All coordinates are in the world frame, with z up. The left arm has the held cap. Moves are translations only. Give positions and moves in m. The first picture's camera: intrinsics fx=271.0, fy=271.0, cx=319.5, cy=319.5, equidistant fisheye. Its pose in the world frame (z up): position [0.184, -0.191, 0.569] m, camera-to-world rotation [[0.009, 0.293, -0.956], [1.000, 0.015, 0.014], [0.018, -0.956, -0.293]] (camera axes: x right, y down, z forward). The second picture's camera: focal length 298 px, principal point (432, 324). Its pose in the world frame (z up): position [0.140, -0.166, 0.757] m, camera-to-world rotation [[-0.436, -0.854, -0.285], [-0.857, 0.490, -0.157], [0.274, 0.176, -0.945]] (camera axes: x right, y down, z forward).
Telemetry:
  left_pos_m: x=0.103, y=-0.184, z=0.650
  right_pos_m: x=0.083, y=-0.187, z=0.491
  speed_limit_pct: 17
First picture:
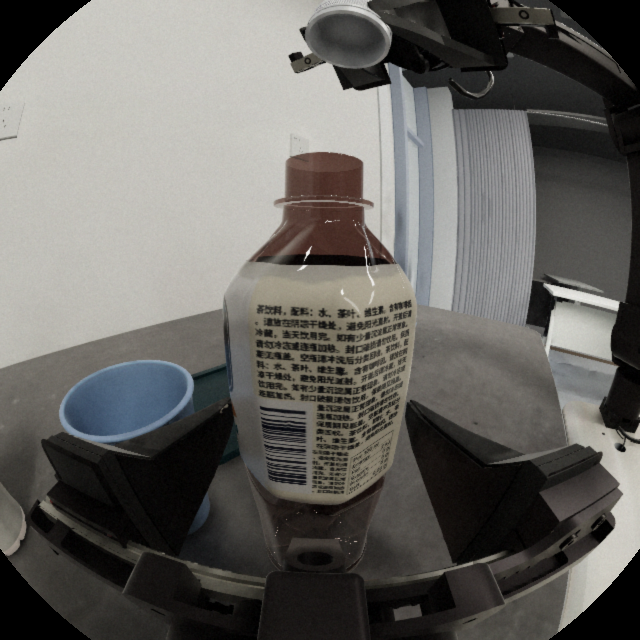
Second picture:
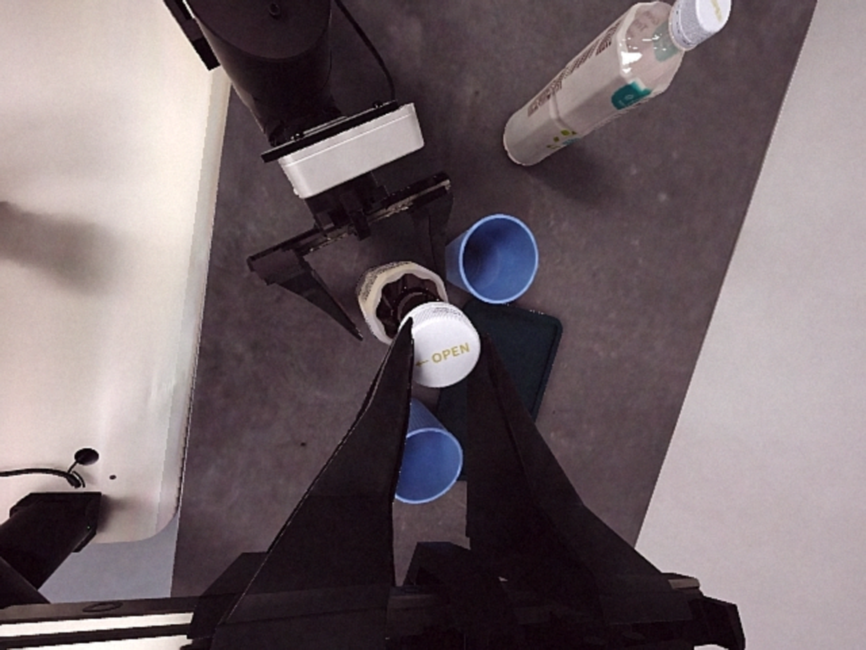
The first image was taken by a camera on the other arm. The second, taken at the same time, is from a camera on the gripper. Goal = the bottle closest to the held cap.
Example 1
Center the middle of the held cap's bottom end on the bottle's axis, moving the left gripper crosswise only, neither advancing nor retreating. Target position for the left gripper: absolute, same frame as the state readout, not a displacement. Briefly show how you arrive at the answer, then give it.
Now at x=0.103, y=-0.184, z=0.650
Move by x=-0.003, y=-0.007, z=0.000
x: 0.103 - 0.003 = 0.100
y: -0.184 - 0.007 = -0.191
z: 0.650 + 0.000 = 0.650
Answer: x=0.100, y=-0.191, z=0.650
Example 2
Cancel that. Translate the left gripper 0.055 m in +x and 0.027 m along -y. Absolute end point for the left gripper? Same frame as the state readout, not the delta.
x=0.158, y=-0.211, z=0.650
